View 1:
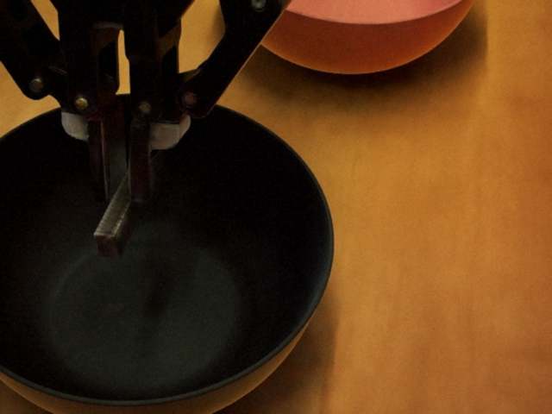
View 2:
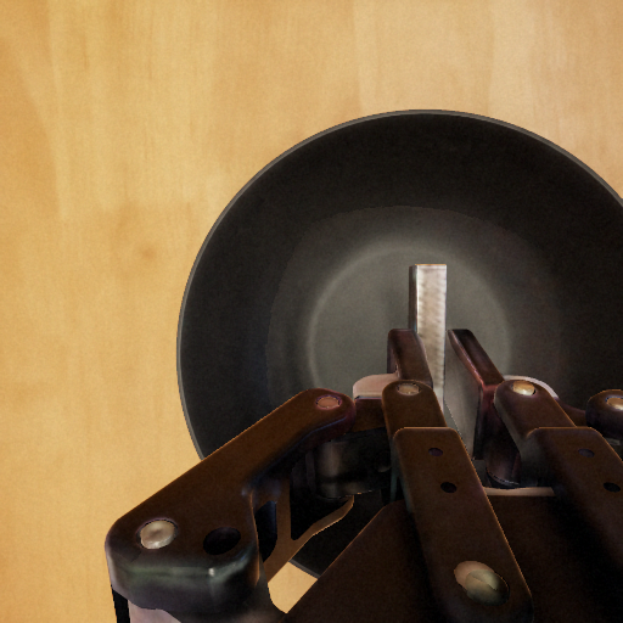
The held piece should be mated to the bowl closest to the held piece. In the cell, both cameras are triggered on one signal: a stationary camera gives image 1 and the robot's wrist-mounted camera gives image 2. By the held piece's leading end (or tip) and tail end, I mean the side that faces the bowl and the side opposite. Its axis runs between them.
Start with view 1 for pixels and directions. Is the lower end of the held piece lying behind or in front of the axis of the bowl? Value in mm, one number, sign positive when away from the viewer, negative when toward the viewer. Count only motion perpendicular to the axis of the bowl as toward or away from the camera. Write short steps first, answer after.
Leading end at (132, 209), bowl at (137, 228)
Gap along the axis ≈ 12.9 mm
Pushed straight in, it lands at (134, 228)
Its miss has a component of 1.0 px away from the viewer
Scale that way ≈ 1.8 px/mm
Offset = 1.0 / 1.8 = 0.6 mm
Answer: 0.6
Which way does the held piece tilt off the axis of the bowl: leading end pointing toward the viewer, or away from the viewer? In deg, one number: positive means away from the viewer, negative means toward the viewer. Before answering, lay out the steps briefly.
If it were straight, the held piece would be seen about 40° from end-on
It's seen about 47° from end-on
Its tail end leans 47 - 40 = 7° away from the viewer, so its leading end points toward the viewer
Answer: -7
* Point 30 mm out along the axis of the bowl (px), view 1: (133, 183)
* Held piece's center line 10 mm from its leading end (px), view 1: (129, 191)
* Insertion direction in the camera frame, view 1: [-0.05, 0.64, 0.77]
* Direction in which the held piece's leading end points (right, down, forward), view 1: [0.05, 0.72, 0.69]
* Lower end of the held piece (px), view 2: (421, 355)
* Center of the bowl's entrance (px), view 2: (415, 353)
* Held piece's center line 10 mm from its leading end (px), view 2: (428, 359)
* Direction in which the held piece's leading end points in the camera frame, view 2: [0.00, -0.05, 1.00]
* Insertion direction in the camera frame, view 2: [0.13, 0.03, 0.99]
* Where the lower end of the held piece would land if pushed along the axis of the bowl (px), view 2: (419, 353)
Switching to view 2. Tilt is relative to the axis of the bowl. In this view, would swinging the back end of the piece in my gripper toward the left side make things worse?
No
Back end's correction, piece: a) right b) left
b
